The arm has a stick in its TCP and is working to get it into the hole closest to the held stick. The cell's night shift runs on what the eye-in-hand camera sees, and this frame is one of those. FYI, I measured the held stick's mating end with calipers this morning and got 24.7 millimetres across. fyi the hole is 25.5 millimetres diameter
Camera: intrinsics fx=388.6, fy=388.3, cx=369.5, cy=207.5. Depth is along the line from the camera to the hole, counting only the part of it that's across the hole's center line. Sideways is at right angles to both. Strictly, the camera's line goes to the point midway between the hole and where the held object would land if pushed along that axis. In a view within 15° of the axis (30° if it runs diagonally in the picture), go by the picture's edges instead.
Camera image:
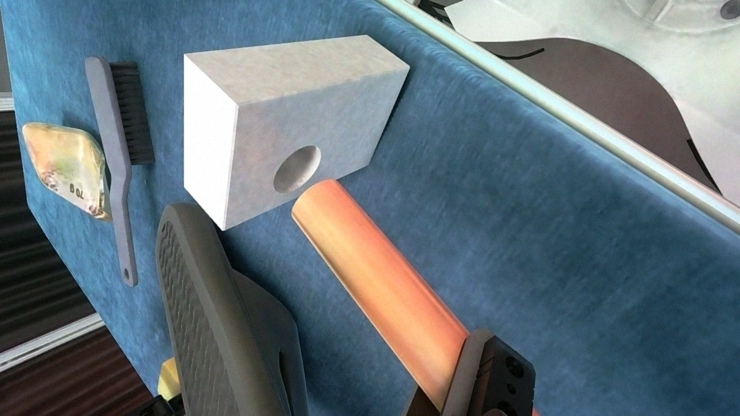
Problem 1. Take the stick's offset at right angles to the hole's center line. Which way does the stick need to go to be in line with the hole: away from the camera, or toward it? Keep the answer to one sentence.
It needs to go toward the camera.
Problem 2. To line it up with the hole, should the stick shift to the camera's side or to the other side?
the camera's side
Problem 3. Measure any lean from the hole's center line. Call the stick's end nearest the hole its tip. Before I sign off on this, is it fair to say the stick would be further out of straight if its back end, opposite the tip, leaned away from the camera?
No
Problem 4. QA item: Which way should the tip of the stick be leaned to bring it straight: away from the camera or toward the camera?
The tip should be leaned 2° toward the camera.
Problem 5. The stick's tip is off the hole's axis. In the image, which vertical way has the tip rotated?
Up
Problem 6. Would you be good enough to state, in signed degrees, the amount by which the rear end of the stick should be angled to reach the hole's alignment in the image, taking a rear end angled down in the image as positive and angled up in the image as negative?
-6°
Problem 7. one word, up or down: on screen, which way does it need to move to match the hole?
up
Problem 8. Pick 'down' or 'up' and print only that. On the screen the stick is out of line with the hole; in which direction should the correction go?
up
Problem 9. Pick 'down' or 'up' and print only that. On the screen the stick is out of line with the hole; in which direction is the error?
down
